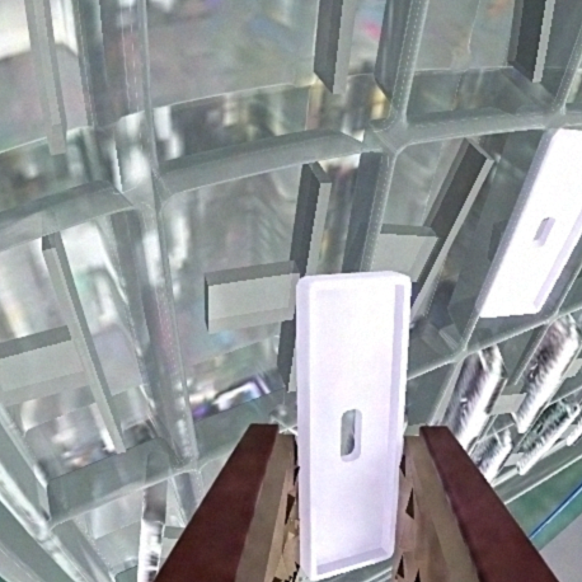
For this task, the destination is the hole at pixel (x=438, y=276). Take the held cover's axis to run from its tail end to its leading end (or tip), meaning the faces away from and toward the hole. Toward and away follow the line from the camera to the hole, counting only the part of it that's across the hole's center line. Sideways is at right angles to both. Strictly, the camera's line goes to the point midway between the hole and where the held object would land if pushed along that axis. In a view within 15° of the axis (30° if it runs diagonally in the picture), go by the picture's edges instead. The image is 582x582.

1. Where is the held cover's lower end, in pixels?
[344, 430]
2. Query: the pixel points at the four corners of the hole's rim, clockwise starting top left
[400, 148], [548, 130], [458, 353], [346, 399]
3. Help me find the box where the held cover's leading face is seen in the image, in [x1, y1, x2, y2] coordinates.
[294, 269, 396, 569]
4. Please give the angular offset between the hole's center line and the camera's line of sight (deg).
60°
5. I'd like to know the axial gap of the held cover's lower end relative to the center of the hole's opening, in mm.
10.8 mm
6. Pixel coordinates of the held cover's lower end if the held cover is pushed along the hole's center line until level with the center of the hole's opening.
[300, 362]
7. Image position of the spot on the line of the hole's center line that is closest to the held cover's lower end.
[490, 336]
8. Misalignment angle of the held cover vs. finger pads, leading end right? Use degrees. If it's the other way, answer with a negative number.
-26
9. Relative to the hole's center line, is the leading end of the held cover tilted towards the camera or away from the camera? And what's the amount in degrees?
Away, 29°
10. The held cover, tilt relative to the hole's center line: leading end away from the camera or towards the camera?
Away
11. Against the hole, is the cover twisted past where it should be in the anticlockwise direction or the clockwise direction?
clockwise
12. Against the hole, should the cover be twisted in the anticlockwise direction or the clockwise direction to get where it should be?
anticlockwise
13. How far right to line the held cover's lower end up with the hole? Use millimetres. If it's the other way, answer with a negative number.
20.1
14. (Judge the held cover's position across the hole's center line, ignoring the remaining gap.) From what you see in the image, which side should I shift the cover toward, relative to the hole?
The right
